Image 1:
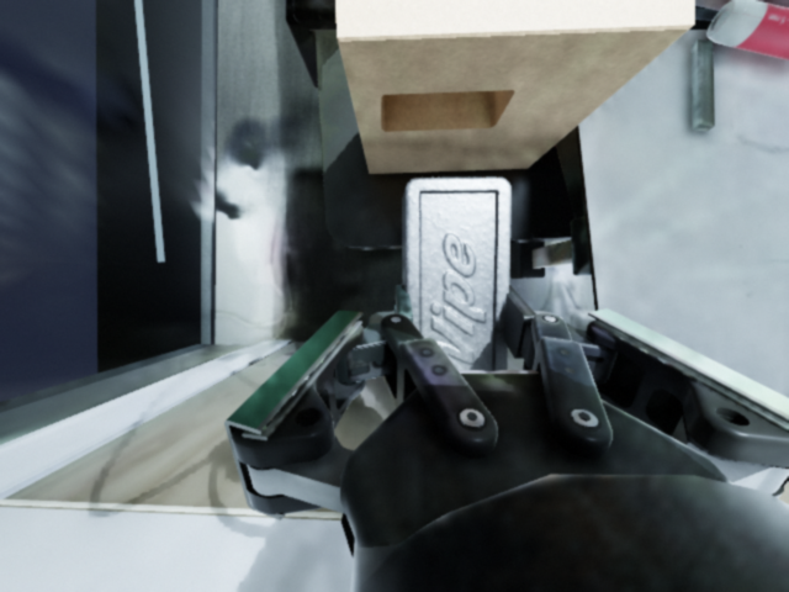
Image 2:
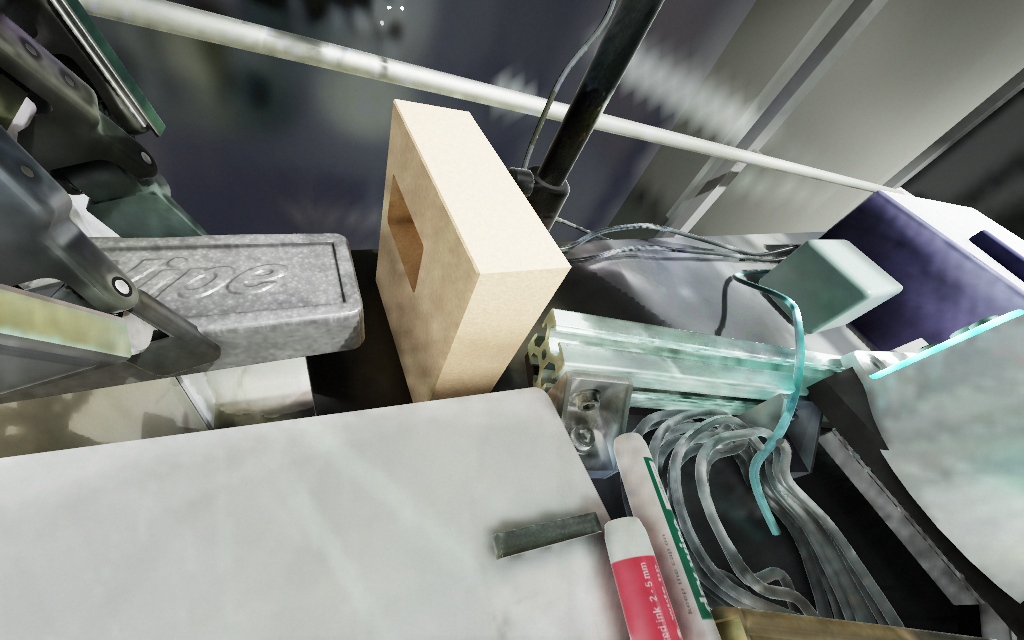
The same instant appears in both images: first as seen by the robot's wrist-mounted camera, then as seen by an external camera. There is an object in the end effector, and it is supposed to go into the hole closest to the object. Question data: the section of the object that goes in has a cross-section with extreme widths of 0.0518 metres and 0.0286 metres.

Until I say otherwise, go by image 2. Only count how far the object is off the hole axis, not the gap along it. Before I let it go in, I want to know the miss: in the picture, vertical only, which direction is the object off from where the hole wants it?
Down

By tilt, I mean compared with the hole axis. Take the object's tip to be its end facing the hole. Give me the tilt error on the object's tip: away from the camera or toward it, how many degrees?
Toward the camera, 2°

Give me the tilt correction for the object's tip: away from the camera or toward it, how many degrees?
Away from the camera, 2°

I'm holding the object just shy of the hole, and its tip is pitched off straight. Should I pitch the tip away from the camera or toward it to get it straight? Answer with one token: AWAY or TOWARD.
AWAY

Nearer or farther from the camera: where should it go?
nearer

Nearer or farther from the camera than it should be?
farther
